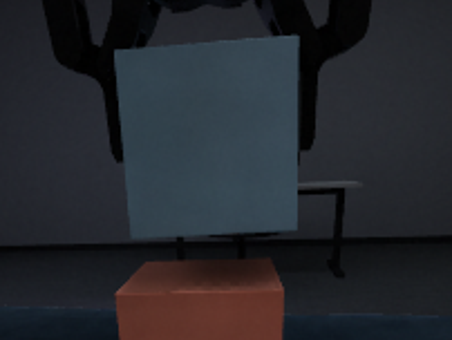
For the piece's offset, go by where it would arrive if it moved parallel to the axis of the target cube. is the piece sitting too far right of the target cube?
yes

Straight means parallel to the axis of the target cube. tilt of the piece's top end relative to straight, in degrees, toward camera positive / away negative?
-7°

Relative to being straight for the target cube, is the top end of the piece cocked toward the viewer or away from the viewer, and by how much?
Away from the viewer, 7°
